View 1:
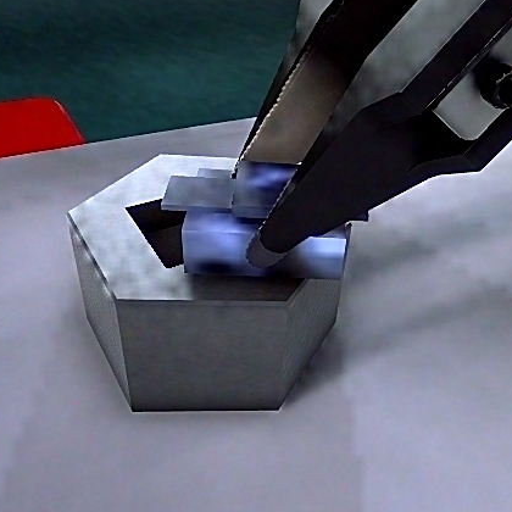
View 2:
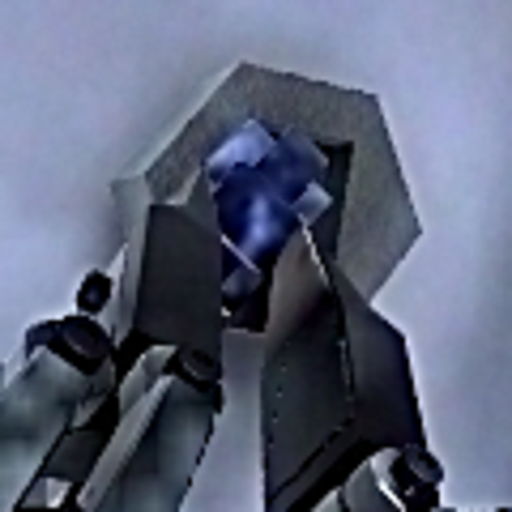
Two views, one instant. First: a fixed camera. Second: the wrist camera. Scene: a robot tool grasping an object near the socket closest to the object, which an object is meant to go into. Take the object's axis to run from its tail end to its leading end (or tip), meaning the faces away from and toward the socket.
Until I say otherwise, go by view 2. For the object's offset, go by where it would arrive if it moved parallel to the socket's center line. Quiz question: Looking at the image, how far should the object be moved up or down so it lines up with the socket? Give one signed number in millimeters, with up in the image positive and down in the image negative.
+1.0 mm
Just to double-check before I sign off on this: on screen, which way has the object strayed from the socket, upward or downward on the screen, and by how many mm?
Downward, 1.0 mm
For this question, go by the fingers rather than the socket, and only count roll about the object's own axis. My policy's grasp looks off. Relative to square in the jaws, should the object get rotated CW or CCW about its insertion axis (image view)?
CCW
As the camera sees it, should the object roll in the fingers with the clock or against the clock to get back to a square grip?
against the clock
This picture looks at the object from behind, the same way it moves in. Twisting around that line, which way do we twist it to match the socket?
Counterclockwise.
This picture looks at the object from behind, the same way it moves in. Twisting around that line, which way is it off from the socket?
Clockwise.
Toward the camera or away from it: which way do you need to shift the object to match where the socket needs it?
Away
